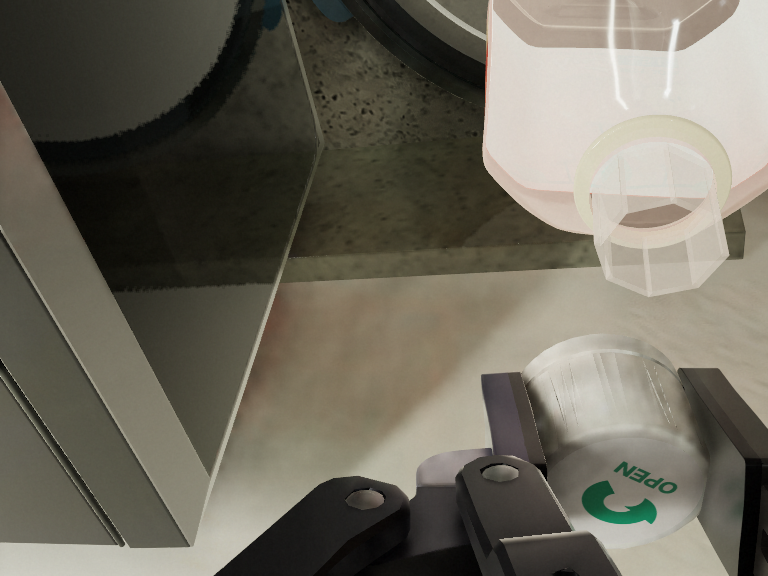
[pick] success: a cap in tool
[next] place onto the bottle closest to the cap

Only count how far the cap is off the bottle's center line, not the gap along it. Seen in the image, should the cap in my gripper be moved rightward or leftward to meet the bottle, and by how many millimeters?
Rightward, 14 mm
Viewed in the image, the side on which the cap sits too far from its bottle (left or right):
Left
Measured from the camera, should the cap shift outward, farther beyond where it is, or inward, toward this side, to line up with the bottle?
Inward
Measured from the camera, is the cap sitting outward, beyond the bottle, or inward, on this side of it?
Outward
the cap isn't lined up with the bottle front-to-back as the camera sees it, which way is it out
back, away from the camera
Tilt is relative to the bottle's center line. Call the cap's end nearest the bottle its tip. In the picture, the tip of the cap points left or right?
left
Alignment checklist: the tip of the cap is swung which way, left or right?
left
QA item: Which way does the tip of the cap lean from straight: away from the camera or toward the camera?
The tip leans 6° away from the camera.
